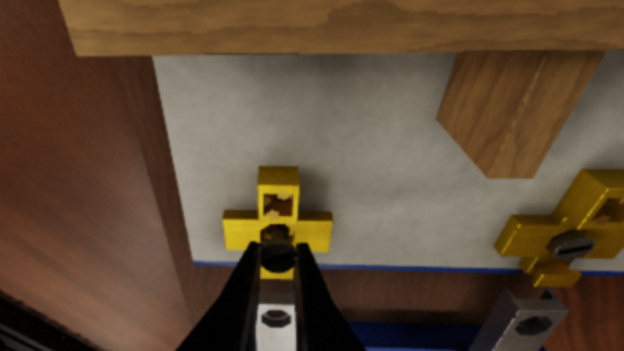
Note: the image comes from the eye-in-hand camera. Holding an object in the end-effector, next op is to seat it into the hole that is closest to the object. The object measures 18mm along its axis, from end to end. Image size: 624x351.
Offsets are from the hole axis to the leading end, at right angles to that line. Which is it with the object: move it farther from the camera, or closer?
Move it farther from the camera, 1.9 mm.
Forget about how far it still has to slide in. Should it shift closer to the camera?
No
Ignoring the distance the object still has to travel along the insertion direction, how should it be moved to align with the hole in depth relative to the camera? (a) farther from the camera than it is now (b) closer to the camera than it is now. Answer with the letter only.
a
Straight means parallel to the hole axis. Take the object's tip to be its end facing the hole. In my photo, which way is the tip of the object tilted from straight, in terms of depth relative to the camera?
Away from the camera
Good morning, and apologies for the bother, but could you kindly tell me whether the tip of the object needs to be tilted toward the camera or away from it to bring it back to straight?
Toward
